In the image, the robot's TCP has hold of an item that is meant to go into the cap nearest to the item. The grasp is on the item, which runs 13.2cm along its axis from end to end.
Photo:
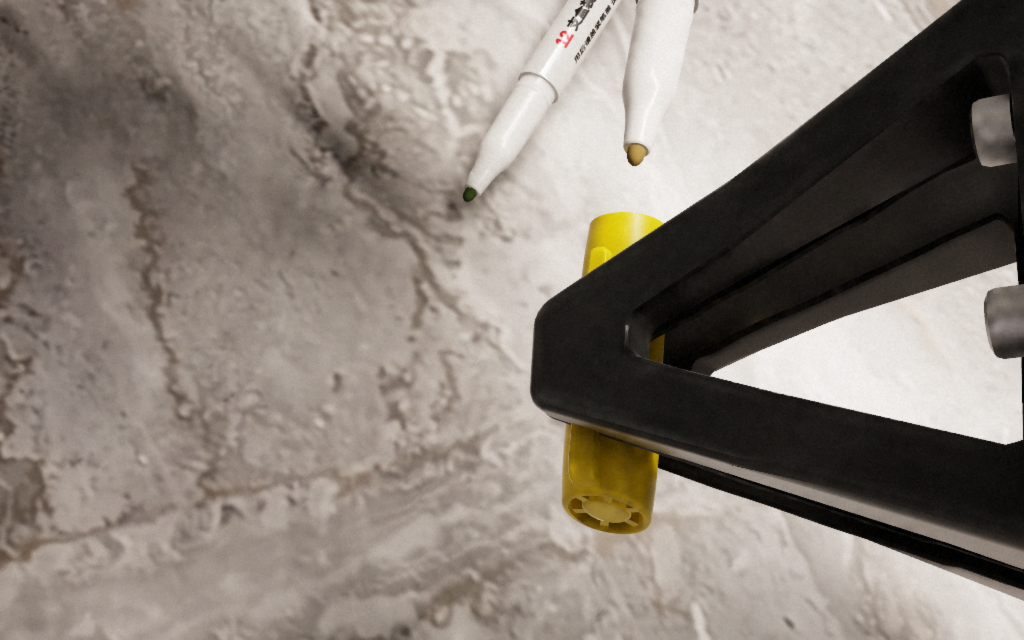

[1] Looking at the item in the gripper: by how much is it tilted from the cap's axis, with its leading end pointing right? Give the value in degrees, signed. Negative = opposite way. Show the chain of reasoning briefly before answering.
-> Leading end at x=633, y=165
20 mm back along its center line: x=654, y=60
If it were straight, that would be at x=643, y=43
The difference has a component of 13.2 px right
At about 6.76 px/mm, that's 13.2 / 6.76 = 2.0 mm
Its rear end leans asin(2.0 / 20) = 6° that way, so its leading end points left
Final answer: -6

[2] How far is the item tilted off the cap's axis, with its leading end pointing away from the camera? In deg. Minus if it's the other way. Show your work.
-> Leading end at x=633, y=165
20 mm back along its center line: x=654, y=60
If it were straight, that would be at x=643, y=43
The difference has a component of 13.6 px farther from the camera
At about 3.63 px/mm, that's 13.6 / 3.63 = 3.7 mm
Its rear end leans asin(3.7 / 20) = 11° that way, so its leading end points closer to the camera
Final answer: -11
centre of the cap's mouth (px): x=628, y=228
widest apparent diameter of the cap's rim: 68 px
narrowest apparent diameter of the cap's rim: 28 px
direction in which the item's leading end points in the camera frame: [-0.21, 0.85, -0.49]
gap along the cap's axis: 9.8 mm
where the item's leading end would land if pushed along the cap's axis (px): x=628, y=228
